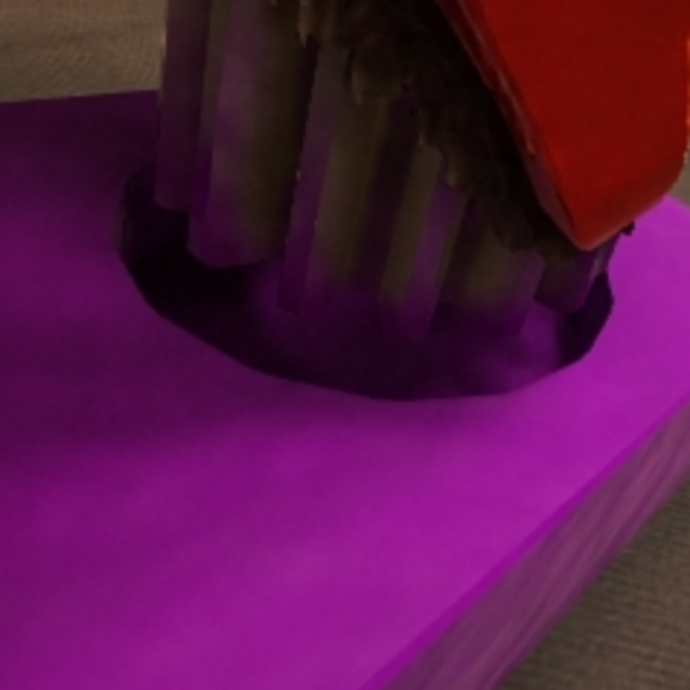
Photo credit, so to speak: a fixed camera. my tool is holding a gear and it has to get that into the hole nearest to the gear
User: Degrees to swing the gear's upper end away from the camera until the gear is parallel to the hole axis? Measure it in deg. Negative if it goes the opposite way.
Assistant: 0

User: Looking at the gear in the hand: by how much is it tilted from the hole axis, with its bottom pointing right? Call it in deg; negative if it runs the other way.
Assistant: 0

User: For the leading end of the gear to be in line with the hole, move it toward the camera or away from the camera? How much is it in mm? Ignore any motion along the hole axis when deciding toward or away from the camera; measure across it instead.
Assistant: Toward, 2.2 mm

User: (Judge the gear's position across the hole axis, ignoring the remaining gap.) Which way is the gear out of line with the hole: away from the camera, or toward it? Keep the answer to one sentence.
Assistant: It is out of line away from the camera.
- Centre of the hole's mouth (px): (393, 234)
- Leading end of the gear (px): (403, 203)
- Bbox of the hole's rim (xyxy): [110, 123, 612, 400]
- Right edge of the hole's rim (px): (612, 282)
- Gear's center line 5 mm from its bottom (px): (414, 159)
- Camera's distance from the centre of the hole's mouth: 8.0 cm
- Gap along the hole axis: 2.5 mm
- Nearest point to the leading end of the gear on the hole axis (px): (398, 213)
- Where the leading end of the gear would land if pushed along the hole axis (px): (398, 223)
